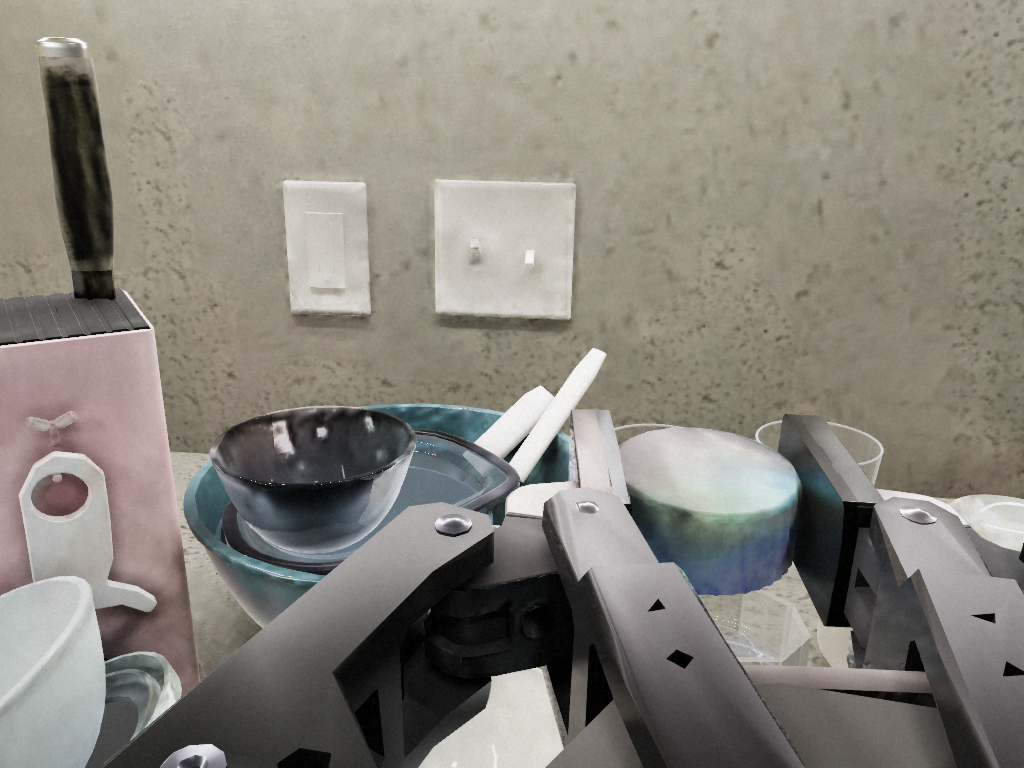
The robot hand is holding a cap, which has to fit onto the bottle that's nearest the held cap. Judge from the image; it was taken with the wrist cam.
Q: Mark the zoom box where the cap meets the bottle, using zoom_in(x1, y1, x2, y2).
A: zoom_in(440, 338, 870, 768)
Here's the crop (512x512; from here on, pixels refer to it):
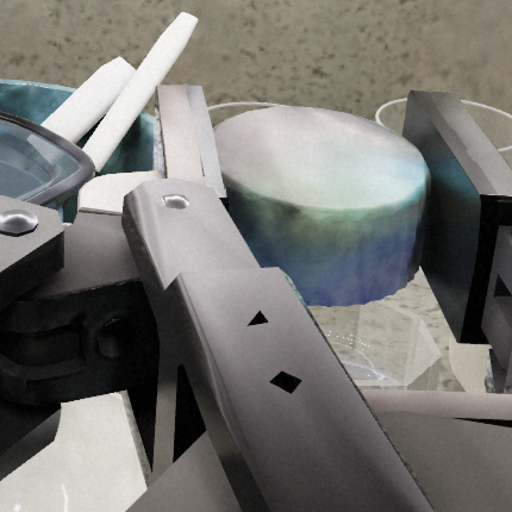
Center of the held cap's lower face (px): [305, 241]
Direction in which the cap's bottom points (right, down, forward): [-0.03, 0.92, 0.40]
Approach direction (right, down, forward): [-0.02, 0.94, 0.33]
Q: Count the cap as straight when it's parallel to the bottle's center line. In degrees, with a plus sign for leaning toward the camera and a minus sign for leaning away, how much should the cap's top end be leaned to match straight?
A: -4°
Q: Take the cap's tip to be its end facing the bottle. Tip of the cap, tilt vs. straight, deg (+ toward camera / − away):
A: -4°
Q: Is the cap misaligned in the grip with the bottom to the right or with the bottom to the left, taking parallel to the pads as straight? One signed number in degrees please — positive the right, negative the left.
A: -1
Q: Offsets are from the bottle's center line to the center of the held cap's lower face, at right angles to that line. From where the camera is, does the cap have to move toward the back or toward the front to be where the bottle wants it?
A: back
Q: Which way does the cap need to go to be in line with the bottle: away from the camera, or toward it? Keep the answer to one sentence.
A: It needs to go away from the camera.
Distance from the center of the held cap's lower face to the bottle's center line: 9.8 mm
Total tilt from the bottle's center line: 4 degrees
